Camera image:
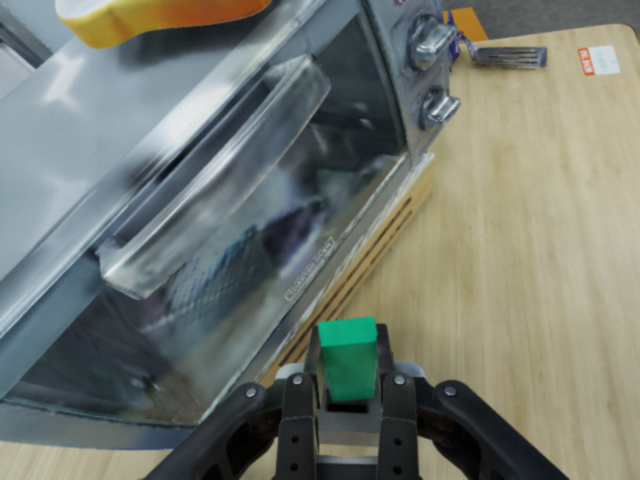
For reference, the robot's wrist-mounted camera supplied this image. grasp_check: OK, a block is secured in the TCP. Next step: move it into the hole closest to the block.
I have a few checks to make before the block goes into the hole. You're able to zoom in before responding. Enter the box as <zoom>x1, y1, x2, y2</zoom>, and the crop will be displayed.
<zoom>290, 320, 420, 450</zoom>
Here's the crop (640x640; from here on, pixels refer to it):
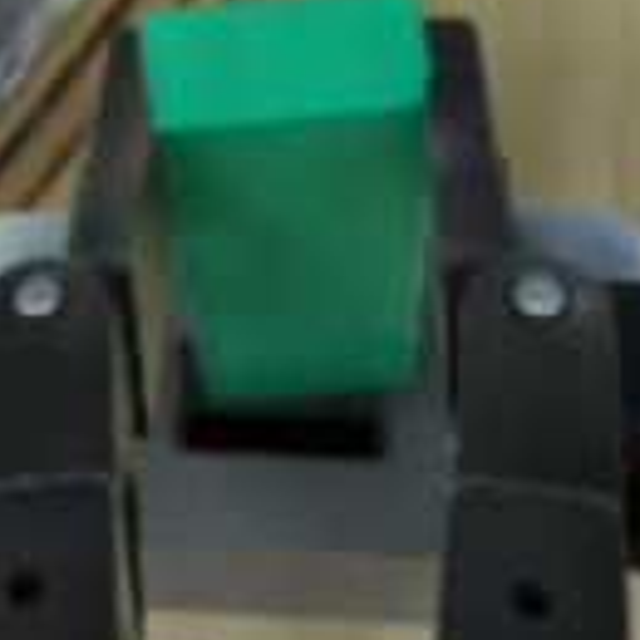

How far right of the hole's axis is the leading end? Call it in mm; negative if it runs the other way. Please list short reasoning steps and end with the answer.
Leading end at [303, 343], hole at [280, 397]
Gap along the axis ≈ 1.5 mm
Pushed straight in, it lands at [303, 347]
Its miss has a component of 23.1 px right
Scale that way ≈ 7.0 px/mm
Offset = 23.1 / 7.0 = 3.3 mm
Answer: 3.3

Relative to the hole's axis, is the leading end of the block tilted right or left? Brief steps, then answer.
Leading end at [303, 343]
50 mm back along its center line: [294, 207]
If it were straight, that would be at [306, 210]
The difference has a component of 11.9 px left
At about 8.3 px/mm, that's 11.9 / 8.3 = 1.4 mm
Its back end leans asin(1.4 / 50) = 2° that way, so its leading end points right
Answer: Right

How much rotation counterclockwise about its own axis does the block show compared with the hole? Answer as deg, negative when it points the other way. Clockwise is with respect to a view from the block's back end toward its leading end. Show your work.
Across its leading end, its midline runs from [202, 354] to [405, 333]
Matched to the hole, that would run from [201, 340] to [407, 347]
So it's rolled about 7° counterclockwise
Answer: 7

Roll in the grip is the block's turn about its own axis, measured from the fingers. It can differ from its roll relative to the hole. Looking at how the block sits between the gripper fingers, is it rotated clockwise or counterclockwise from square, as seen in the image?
Counterclockwise

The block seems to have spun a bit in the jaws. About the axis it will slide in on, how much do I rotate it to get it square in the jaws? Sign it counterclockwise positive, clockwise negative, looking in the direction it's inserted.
-6°

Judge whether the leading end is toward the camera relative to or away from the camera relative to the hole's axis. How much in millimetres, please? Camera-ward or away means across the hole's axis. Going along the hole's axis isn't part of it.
Away, 6.9 mm
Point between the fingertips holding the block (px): [295, 94]
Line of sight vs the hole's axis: 16°
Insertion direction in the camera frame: [0.07, 0.67, 0.74]
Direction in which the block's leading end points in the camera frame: [0.09, 0.67, 0.74]
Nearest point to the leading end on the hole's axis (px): [280, 393]
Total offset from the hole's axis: 7.7 mm
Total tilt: 2°
